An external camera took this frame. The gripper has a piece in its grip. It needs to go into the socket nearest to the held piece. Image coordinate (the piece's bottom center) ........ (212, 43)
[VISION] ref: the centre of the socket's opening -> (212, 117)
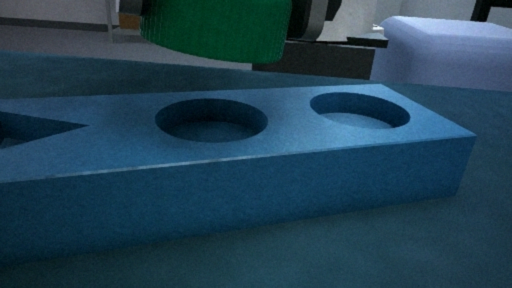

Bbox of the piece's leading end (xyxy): [139, 26, 281, 63]
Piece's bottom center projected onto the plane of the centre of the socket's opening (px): (211, 141)

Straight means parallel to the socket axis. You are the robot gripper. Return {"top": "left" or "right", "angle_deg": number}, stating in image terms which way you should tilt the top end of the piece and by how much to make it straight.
{"top": "left", "angle_deg": 7}

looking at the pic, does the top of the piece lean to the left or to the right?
right
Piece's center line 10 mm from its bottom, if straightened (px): (213, 7)
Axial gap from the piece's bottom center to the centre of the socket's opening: 32.5 mm

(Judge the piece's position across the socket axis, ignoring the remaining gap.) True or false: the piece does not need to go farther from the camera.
False

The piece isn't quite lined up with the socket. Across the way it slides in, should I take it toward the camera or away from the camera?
away
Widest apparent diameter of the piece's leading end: 145 px
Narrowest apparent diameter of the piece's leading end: 28 px
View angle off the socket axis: 67°

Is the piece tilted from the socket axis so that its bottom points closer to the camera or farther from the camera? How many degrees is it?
1° closer

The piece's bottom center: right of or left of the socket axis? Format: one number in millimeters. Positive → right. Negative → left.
-0.2
